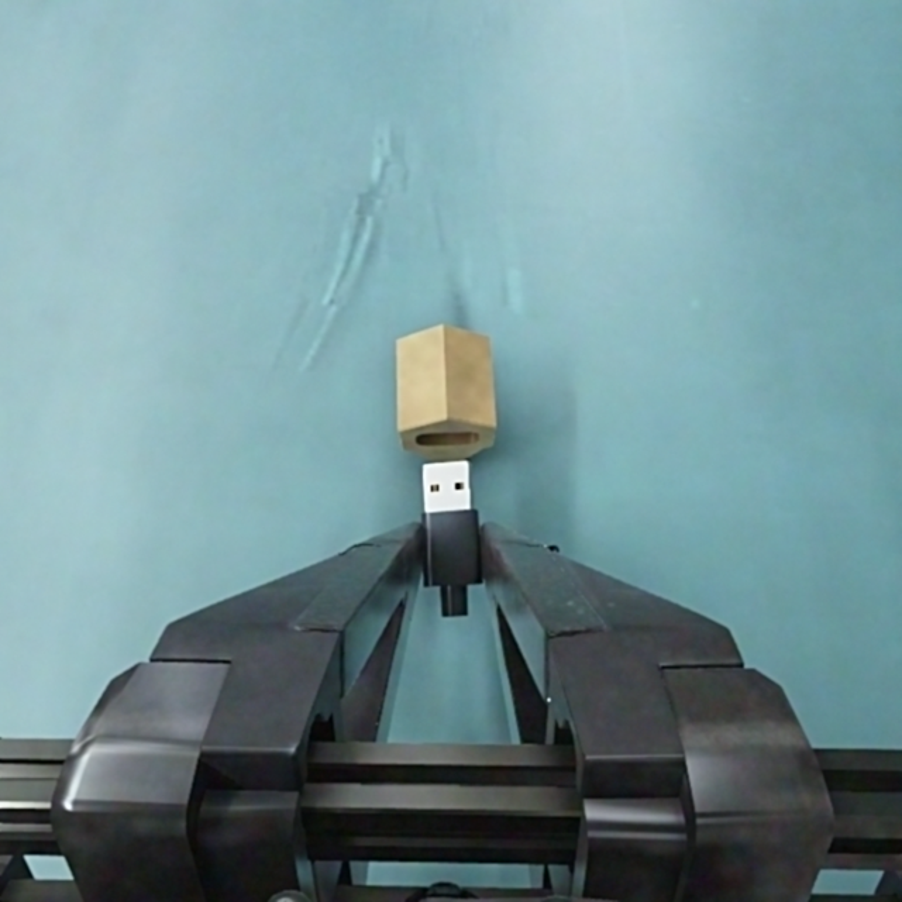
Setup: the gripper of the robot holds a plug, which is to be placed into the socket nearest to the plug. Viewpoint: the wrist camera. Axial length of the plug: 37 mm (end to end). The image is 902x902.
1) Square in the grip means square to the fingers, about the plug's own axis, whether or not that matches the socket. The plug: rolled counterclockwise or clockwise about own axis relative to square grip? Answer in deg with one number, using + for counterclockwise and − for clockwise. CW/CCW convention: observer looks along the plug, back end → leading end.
9

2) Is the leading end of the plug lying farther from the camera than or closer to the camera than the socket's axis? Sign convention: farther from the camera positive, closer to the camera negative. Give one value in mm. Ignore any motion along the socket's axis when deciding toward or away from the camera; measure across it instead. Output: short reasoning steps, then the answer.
Leading end at x=447, y=465, socket at x=447, y=439
Gap along the axis ≈ 9.9 mm
Pushed straight in, it lands at x=446, y=428
Its miss has a component of 10.9 px closer to the camera
Scale that way ≈ 1.35 px/mm
Offset = 10.9 / 1.35 = 8.1 mm
So: -8.1

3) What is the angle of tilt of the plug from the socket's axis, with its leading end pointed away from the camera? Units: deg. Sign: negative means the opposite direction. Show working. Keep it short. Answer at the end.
If it were straight, the plug would be seen about 72° from end-on
It's seen about 77° from end-on
Its back end leans 77 - 72 = 5° farther from the camera, so its leading end points closer to the camera
So: -5

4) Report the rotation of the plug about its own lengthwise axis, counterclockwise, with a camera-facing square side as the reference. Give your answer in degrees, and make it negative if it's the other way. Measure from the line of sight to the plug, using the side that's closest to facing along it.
10
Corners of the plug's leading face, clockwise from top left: x=422, y=465, x=469, y=461, x=472, y=464, x=426, y=469
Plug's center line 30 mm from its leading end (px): x=453, y=586
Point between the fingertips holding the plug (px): x=452, y=539
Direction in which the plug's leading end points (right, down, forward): [-0.05, -0.97, 0.24]
